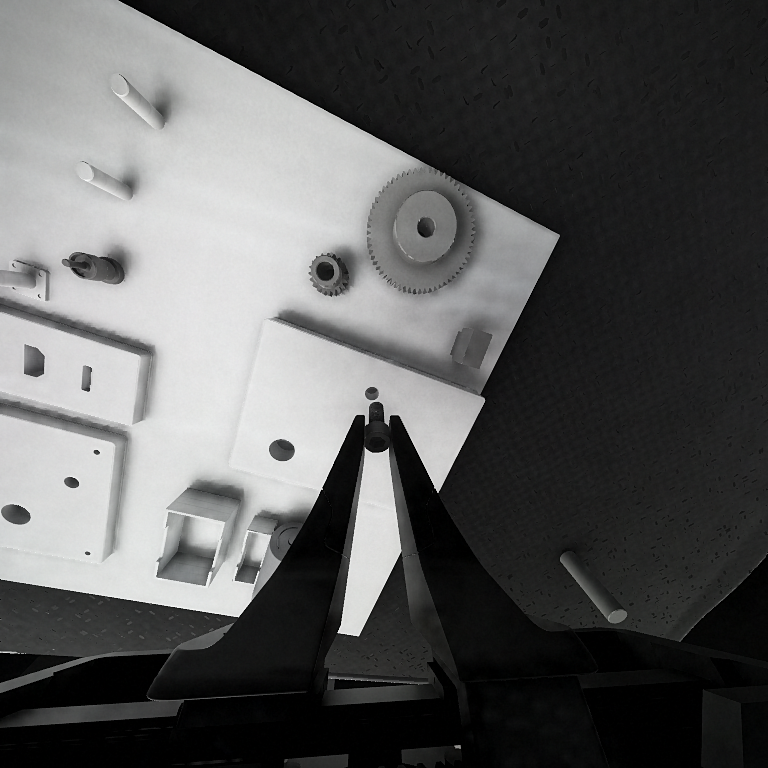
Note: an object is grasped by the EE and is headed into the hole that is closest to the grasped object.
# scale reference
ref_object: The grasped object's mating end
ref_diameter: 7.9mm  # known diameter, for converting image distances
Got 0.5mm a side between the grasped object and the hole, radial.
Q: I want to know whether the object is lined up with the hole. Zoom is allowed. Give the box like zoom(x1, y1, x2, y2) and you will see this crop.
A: zoom(320, 350, 420, 450)
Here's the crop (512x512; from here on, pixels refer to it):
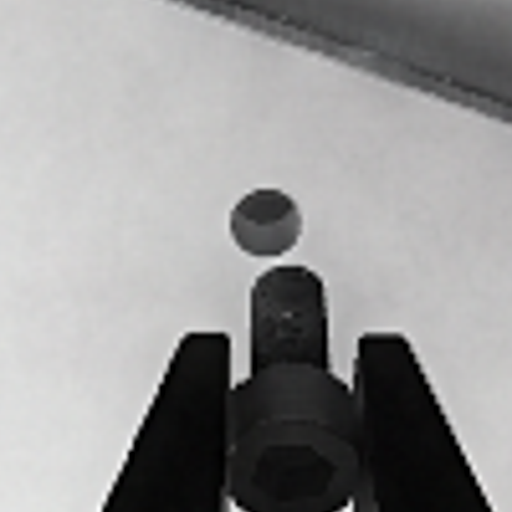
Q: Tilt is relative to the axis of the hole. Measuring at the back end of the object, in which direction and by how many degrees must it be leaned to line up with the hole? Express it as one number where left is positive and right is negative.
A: -2°
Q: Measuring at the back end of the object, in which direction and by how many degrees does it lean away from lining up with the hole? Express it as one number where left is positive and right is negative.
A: +2°
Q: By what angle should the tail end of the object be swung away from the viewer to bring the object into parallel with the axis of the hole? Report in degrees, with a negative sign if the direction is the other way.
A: -12
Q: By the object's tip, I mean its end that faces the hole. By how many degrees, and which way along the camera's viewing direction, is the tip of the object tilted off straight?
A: 12° toward the camera
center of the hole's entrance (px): [266, 223]
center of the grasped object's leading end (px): [287, 292]
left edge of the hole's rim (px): [231, 227]
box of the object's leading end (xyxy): [250, 261, 324, 322]
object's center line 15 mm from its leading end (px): [290, 379]
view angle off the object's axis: 34°
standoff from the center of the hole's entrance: 2.53 cm
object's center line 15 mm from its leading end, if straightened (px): [294, 350]
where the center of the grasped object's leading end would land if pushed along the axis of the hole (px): [279, 220]
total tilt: 13°
